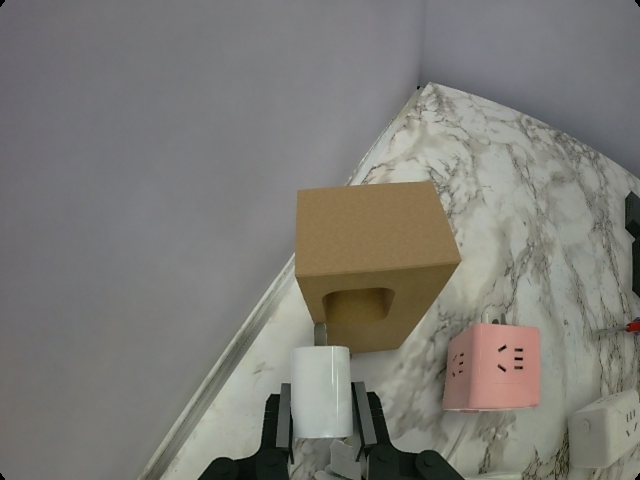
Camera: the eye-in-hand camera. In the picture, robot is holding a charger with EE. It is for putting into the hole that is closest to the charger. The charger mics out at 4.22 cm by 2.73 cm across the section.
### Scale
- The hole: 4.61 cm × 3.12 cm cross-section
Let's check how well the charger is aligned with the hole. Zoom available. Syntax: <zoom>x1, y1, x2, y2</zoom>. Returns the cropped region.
<zoom>260, 250, 470, 460</zoom>
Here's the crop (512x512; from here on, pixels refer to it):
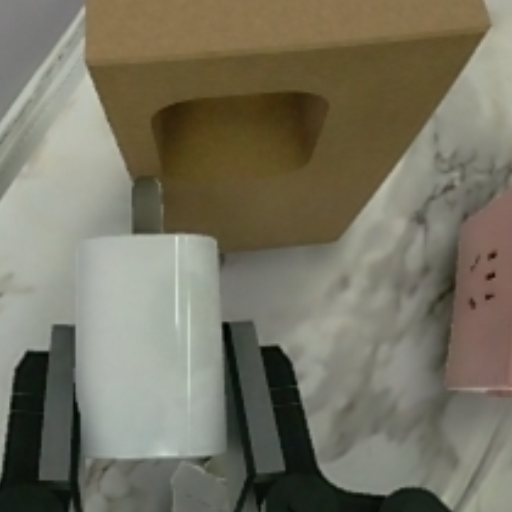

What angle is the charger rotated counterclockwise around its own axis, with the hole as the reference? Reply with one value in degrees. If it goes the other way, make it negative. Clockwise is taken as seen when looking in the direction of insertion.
-2.9

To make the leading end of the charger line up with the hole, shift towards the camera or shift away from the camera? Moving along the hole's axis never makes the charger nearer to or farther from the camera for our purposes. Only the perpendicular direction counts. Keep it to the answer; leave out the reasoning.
towards

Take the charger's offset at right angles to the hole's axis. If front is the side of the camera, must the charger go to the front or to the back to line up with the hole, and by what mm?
To the front, 22.1 mm.

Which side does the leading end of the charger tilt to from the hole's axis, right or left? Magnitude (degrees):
right, 0.4°

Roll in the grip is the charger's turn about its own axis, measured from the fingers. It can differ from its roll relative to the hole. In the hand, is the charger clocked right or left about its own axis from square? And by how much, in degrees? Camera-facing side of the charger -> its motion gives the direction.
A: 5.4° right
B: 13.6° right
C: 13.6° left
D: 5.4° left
D

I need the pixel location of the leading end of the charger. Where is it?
(147, 185)

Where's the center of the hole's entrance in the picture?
(238, 144)

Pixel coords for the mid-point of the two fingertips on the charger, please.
(152, 372)

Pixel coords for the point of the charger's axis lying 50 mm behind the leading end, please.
(152, 412)

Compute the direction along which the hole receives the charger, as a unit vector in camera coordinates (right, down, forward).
[-0.03, -0.82, 0.57]

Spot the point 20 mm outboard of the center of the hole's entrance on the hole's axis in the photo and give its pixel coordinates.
(247, 246)

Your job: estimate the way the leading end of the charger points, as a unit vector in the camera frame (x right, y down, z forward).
[-0.02, -0.82, 0.58]

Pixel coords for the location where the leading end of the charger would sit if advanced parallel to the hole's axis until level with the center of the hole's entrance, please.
(147, 184)

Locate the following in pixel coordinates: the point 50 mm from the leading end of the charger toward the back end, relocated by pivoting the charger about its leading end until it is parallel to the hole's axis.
(154, 412)

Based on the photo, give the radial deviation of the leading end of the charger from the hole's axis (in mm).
29.1 mm
